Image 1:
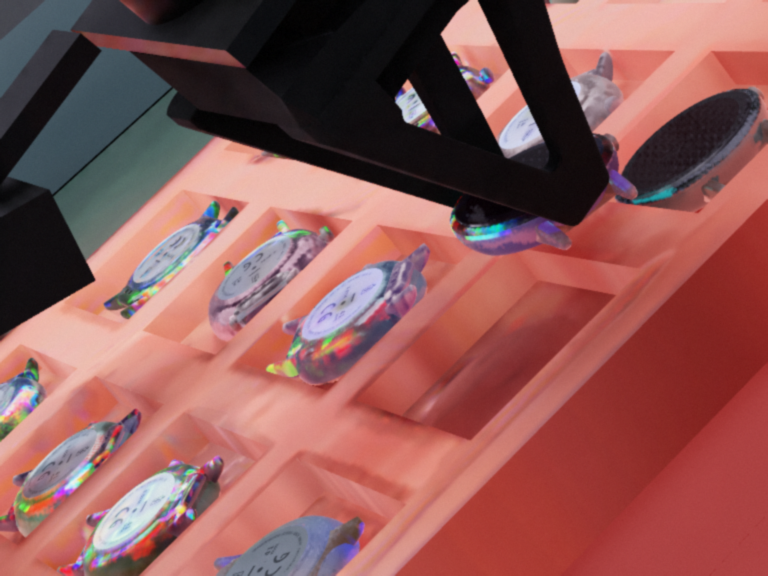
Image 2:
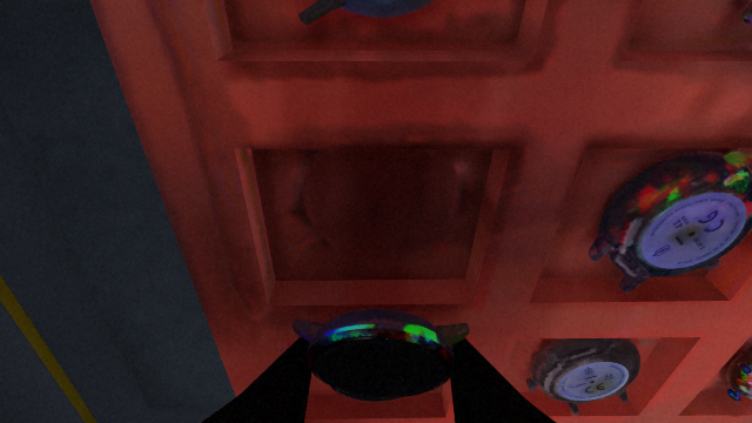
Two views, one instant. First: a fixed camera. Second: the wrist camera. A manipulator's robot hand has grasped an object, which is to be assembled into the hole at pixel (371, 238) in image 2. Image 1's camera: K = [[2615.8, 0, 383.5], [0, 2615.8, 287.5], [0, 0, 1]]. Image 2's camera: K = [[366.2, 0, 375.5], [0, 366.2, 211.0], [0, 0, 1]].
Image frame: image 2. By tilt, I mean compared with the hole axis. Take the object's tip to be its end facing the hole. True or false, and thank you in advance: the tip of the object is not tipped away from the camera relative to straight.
True

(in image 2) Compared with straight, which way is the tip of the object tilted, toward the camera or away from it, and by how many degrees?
Toward the camera, 9°

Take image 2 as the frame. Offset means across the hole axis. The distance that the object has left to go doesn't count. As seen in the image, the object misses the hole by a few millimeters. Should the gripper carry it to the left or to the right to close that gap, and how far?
To the left, 2 mm

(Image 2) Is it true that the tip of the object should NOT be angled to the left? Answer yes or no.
no

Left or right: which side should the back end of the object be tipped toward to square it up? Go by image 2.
Right

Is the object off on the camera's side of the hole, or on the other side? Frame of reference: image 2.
the other side
